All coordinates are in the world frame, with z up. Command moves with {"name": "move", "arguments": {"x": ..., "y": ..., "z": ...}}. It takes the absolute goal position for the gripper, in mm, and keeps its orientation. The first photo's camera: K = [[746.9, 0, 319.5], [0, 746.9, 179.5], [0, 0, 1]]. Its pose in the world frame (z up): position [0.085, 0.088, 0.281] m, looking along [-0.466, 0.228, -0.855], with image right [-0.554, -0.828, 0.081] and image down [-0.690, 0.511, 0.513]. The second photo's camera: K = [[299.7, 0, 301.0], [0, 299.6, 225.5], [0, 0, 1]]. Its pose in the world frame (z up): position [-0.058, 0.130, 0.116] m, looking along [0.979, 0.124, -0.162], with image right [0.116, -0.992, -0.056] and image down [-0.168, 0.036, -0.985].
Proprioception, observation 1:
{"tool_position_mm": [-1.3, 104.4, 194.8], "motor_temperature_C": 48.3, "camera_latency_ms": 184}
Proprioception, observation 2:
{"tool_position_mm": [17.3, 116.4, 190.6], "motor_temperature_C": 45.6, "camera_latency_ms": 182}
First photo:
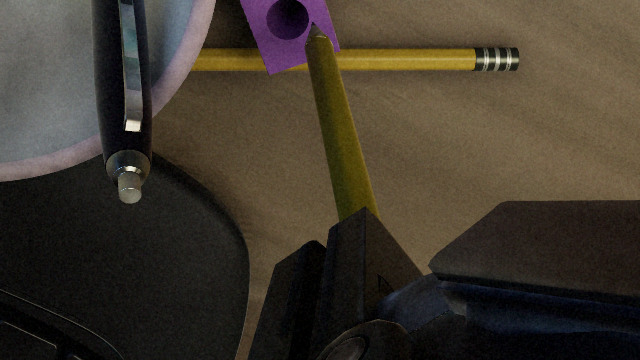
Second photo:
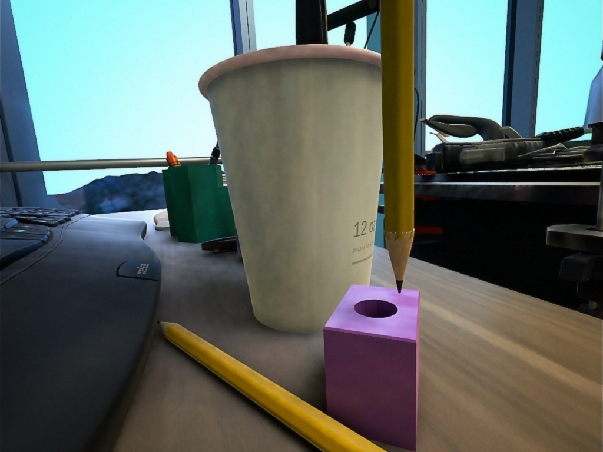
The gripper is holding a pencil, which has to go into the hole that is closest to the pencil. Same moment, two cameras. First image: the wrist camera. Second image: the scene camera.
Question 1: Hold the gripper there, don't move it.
{"name": "move", "arguments": {"x": 17.3, "y": 116.4, "z": 190.6}}
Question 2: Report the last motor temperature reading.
45.6 C
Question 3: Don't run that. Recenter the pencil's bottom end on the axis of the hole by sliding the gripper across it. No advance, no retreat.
{"name": "move", "arguments": {"x": 20.3, "y": 122.4, "z": 190.6}}
